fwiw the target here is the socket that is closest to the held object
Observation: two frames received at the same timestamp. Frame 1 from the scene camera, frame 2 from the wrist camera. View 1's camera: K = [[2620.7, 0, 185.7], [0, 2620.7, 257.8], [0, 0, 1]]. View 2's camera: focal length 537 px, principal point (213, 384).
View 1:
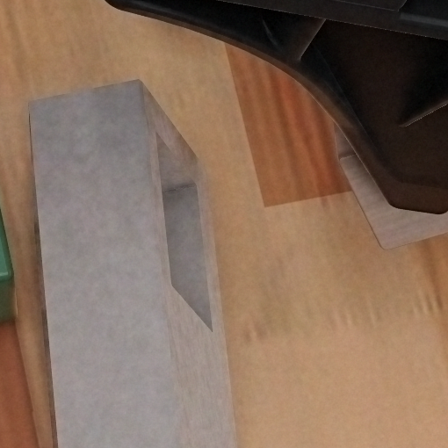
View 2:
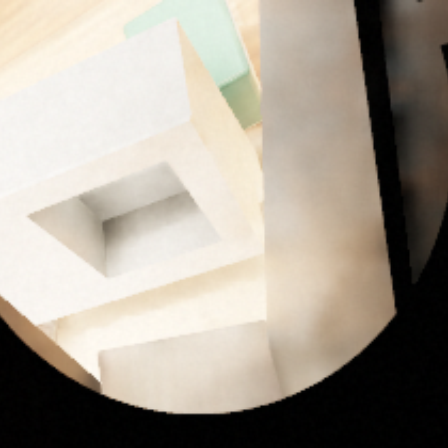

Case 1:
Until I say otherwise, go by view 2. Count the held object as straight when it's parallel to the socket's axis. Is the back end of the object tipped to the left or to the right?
right
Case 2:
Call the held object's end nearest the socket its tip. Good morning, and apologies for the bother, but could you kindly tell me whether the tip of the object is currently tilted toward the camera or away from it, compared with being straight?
Away
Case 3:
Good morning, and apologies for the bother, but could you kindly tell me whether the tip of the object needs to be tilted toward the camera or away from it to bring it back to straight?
Toward
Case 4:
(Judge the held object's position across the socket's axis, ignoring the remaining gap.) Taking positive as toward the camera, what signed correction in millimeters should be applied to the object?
-5.9 mm
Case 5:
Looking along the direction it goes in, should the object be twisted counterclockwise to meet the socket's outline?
Yes.
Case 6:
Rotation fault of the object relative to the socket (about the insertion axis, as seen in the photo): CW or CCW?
CW
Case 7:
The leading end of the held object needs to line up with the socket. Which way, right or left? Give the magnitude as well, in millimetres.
Left, 7.8 mm
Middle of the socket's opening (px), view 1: (184, 233)
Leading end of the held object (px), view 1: (351, 151)
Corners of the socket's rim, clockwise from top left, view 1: (155, 130), (196, 185), (212, 332), (171, 285)
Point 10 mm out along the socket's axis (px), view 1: (232, 224)
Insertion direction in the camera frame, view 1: [-0.96, 0.18, 0.21]
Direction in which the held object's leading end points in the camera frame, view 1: [-0.93, 0.28, 0.23]
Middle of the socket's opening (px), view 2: (132, 229)
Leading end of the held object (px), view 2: (186, 366)
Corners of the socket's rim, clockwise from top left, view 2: (24, 215), (166, 160), (223, 240), (107, 279)
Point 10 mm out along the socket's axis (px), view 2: (136, 268)
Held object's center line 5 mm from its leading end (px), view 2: (191, 389)
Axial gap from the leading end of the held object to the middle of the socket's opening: 36.0 mm
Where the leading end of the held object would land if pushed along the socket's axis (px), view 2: (165, 210)
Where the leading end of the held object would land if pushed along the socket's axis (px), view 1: (176, 185)
